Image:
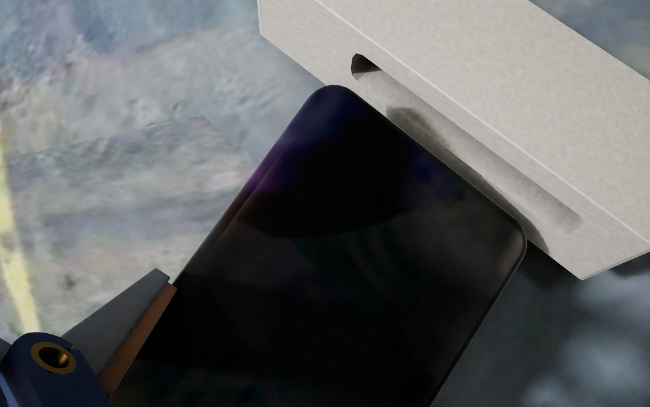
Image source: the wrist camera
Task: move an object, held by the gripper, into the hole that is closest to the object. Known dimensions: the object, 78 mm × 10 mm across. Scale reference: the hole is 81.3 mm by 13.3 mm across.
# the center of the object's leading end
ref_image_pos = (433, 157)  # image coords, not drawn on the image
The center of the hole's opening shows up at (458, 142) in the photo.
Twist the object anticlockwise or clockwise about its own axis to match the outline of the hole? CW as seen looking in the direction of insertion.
anticlockwise

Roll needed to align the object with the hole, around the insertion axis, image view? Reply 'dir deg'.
ccw 19

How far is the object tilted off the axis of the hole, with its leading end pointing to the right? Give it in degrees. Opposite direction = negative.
-7

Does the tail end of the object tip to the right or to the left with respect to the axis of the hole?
right

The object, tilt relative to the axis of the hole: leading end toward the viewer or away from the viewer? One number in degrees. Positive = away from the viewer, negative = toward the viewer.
-11

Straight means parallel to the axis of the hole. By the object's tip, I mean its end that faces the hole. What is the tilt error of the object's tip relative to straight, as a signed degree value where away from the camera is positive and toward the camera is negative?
-11°
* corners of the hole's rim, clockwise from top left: (354, 48), (588, 222), (564, 237), (349, 75)
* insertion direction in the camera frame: [0.65, -0.69, 0.31]
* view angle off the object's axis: 71 degrees
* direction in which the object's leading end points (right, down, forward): [0.57, -0.81, 0.14]
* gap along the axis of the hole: 8.8 mm
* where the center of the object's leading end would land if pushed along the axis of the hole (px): (450, 137)
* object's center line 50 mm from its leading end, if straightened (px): (320, 286)
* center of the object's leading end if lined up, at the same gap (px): (440, 162)
